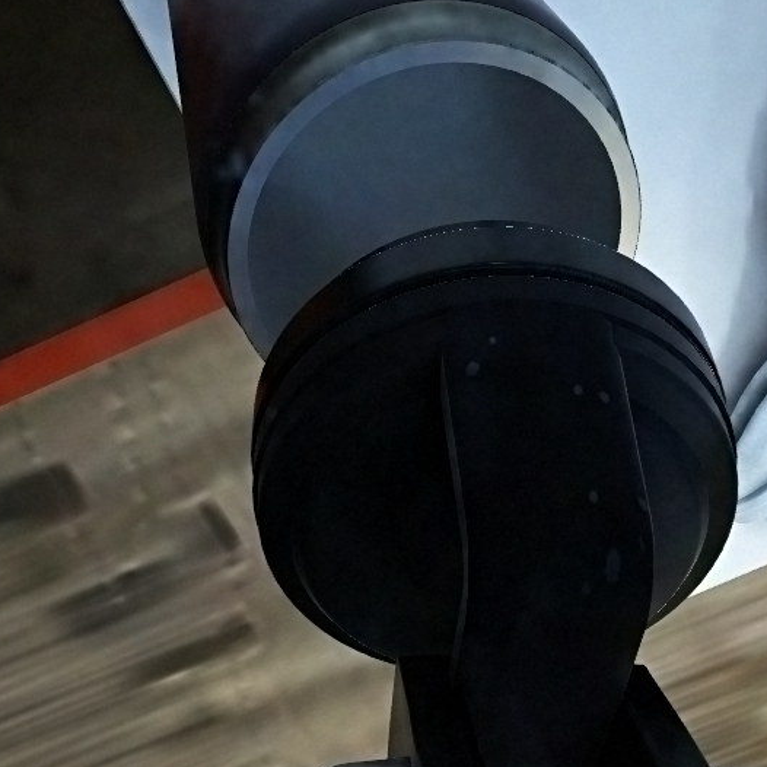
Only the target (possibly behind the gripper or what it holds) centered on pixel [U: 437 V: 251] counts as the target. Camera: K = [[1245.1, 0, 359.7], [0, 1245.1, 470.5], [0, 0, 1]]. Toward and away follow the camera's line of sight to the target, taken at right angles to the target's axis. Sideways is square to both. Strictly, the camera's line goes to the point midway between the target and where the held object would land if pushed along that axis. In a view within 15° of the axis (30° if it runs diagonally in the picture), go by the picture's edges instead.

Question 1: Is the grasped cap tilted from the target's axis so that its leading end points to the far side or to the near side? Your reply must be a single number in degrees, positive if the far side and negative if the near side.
-1.6

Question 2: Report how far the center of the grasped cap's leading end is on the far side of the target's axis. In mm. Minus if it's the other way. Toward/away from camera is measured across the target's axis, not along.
13.5

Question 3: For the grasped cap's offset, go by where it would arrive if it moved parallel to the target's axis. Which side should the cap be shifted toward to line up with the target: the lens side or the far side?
the lens side

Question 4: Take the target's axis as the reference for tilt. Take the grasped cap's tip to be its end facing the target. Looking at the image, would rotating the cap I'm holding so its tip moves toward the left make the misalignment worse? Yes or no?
No

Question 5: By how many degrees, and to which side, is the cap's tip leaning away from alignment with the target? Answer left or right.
9.9 degrees, right
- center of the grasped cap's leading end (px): (479, 394)
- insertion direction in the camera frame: [-0.16, -0.60, 0.79]

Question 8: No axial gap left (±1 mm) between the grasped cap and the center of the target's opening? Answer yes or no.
no
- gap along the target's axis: 27.4 mm
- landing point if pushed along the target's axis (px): (445, 316)
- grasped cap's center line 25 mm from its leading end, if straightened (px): (516, 481)
